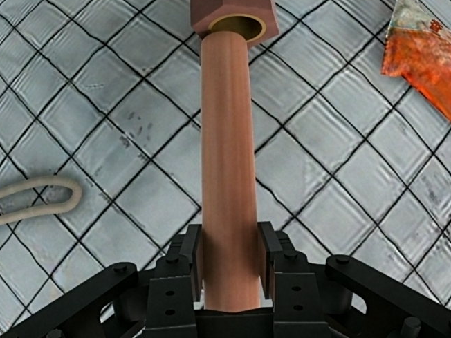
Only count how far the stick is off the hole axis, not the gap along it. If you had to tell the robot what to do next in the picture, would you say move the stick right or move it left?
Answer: I'd say move it right.
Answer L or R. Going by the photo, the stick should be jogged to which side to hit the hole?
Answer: R
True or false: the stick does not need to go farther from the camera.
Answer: True
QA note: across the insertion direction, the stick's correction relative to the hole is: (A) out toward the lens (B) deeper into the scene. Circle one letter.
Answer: A
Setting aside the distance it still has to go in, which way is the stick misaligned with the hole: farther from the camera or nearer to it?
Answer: Farther
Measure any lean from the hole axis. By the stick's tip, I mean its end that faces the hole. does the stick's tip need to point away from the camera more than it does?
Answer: no
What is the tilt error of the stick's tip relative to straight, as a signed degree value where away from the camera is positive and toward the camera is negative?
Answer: +8°
